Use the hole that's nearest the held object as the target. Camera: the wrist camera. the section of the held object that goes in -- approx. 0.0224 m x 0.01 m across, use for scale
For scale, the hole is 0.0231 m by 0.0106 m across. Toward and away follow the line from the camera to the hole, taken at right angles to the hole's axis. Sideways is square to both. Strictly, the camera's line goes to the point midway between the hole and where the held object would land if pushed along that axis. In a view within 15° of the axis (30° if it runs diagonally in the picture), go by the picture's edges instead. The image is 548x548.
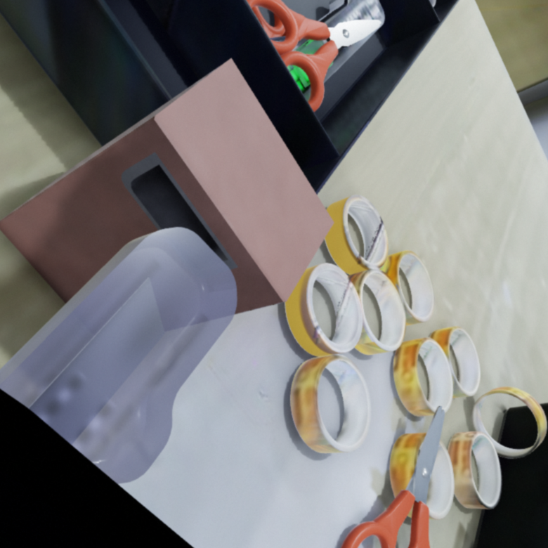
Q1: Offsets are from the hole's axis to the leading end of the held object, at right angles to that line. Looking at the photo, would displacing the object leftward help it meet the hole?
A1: Yes
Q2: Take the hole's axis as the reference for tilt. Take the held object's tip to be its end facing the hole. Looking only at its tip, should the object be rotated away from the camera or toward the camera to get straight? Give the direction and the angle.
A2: Away from the camera, 13°
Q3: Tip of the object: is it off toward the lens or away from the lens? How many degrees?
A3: Toward the lens, 13°
